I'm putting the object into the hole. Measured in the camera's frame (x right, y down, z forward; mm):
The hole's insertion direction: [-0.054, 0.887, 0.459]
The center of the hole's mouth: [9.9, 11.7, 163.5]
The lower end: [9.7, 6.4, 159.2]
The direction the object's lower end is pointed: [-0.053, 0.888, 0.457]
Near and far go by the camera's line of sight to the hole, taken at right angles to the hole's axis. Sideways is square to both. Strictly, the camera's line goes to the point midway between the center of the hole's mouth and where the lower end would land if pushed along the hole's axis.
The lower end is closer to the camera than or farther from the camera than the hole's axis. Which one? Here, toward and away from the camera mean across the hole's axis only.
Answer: closer
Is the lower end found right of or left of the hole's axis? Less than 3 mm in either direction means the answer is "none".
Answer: none
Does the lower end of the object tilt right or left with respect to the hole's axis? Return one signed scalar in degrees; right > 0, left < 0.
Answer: 0
